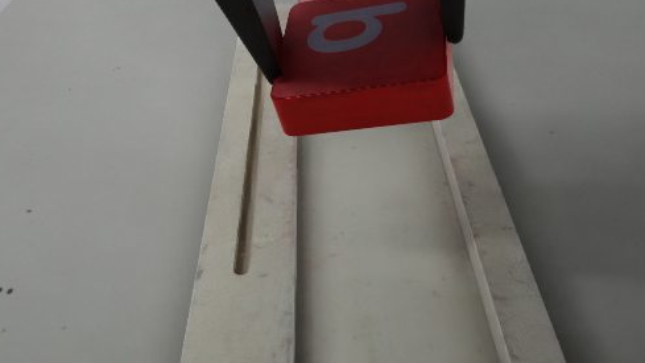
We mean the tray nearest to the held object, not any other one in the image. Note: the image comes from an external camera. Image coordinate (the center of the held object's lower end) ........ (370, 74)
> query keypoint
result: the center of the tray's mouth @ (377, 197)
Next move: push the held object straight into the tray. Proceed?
No. Swing the held object's top 12° right and 12° away from the camera, pivoting on its leading end. Turn it 9° counterclockwise, as seen from its top. Shift the held object 1.8 mm right. Then guide it straight in.

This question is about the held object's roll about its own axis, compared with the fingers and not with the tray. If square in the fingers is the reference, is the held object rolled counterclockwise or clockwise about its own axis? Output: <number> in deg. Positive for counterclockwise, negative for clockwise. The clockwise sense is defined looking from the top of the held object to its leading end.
-9

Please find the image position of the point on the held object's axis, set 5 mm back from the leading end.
(365, 54)

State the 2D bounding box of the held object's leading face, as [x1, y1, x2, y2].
[281, 15, 455, 139]

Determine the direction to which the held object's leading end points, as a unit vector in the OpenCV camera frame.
[0.30, 0.74, 0.60]

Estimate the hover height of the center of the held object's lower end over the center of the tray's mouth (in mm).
28.4 mm

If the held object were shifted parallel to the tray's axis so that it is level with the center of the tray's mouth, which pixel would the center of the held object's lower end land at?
(368, 197)

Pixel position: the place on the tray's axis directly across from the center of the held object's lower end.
(379, 74)

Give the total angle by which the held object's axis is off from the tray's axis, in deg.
17°
